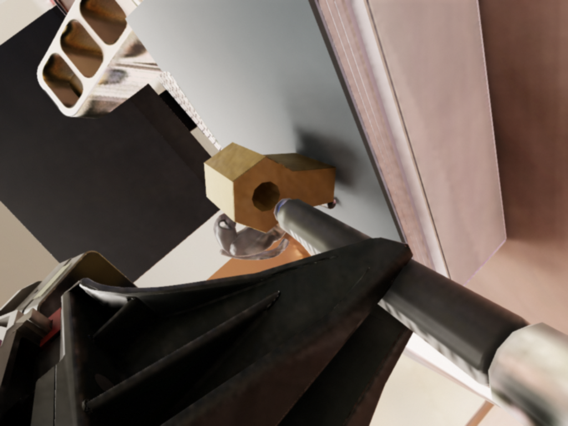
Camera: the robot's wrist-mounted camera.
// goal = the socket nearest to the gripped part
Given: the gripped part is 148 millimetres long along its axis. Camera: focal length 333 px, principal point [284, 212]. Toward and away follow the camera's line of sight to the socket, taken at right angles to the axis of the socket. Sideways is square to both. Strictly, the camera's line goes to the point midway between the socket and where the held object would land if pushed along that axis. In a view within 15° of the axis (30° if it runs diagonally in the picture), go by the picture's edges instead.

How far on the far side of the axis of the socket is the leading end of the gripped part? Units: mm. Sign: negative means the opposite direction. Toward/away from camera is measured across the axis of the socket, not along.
-2.9

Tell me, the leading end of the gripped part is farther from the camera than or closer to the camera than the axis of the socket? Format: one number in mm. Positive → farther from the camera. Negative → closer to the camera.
-2.9

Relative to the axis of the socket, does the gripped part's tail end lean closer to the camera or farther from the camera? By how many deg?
9° closer

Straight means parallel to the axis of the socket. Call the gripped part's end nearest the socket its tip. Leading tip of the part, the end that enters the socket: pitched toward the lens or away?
Away

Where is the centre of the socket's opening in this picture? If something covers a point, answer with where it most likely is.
[266, 196]

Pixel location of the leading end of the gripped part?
[285, 210]

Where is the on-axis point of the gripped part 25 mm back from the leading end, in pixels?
[310, 226]

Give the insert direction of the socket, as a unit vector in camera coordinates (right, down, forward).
[-0.51, -0.33, 0.80]

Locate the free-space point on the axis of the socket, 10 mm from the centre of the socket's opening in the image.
[275, 202]

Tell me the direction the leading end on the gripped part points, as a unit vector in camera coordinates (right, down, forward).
[-0.40, -0.27, 0.88]

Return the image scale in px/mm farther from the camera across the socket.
1.6

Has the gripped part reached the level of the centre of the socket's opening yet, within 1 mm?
no

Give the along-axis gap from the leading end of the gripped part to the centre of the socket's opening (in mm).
24.0

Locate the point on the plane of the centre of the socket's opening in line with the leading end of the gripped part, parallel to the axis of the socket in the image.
[261, 195]

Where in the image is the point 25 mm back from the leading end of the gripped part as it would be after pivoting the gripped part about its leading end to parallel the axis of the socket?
[316, 230]

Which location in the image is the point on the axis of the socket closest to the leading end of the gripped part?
[289, 211]
